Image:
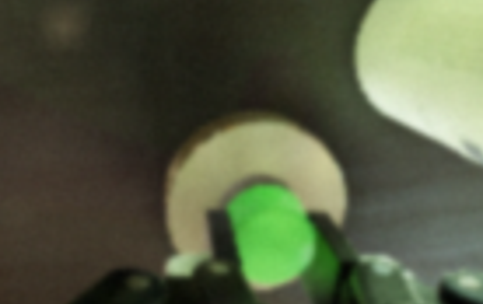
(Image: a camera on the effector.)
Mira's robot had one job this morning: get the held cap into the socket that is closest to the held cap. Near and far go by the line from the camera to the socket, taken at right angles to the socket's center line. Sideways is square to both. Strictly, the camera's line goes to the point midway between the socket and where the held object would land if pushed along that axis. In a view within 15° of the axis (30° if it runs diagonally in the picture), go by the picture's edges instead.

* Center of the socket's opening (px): (256, 212)
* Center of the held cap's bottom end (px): (262, 221)
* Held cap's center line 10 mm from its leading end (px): (268, 235)
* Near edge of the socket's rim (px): (240, 178)
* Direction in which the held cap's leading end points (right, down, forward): [-0.08, -0.47, 0.88]
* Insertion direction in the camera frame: [-0.09, -0.43, 0.90]
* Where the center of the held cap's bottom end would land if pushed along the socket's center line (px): (255, 208)
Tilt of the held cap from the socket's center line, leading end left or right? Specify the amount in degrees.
2° right
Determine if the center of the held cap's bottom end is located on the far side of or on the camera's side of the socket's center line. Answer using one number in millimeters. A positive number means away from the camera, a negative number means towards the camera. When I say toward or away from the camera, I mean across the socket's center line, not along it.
-2
